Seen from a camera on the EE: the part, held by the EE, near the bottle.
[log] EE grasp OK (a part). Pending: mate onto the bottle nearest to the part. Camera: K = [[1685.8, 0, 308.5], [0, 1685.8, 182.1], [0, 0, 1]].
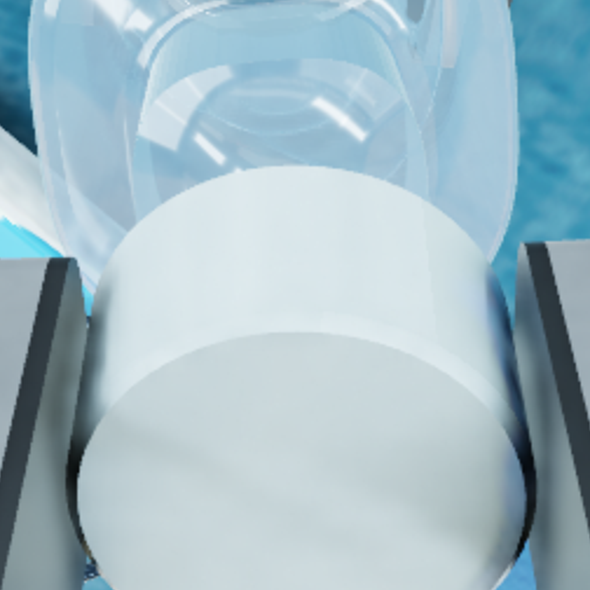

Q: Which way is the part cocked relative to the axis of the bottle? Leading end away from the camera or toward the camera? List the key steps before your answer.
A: If it were straight, the part would be seen about 23° from end-on
It's seen about 39° from end-on
Its rear end leans 39 - 23 = 16° away from the camera, so its leading end points toward the camera
So: toward
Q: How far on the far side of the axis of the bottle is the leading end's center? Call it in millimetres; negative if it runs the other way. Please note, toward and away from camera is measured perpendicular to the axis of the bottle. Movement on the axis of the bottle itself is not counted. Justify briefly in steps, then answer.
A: Leading end at (300, 345), bottle at (282, 208)
Gap along the axis ≈ 12.5 mm
Pushed straight on, it lands at (296, 289)
Its miss has a component of 82.4 px away from the camera
Scale that way ≈ 10.94 px/mm
Offset = 82.4 / 10.94 = 7.5 mm
So: 7.5
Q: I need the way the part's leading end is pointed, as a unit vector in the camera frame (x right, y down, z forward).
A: [0.00, -0.56, 0.83]
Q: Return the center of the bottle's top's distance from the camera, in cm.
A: 14.4 cm
